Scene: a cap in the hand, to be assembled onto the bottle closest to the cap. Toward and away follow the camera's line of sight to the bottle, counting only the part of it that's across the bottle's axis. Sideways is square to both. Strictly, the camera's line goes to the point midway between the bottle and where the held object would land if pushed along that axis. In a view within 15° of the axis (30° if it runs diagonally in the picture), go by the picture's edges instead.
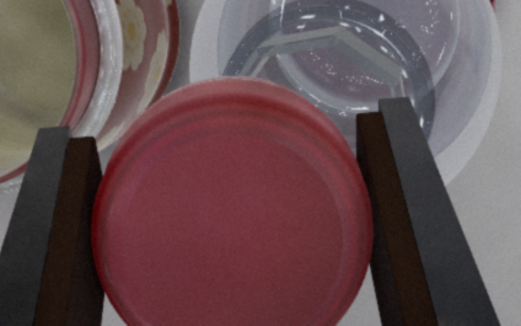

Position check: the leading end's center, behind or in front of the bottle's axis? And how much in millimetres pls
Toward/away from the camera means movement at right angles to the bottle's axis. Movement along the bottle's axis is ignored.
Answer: Behind, 11.0 mm
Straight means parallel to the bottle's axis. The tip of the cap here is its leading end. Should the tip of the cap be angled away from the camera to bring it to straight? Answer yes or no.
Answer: no
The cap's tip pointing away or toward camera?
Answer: away
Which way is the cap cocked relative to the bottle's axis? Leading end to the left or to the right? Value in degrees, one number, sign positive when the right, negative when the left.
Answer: -8.5
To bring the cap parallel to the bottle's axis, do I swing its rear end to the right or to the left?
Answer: Left
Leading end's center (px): (233, 198)
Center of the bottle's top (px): (311, 135)
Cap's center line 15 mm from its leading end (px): (232, 234)
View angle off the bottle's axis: 12.7°
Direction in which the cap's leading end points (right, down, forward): [-0.04, -0.09, 1.00]
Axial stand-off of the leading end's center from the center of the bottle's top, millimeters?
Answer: Can't tell exactly from nearly end-on: probably 0 to 13 mm. A look from the side would help.
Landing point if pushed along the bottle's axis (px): (241, 186)
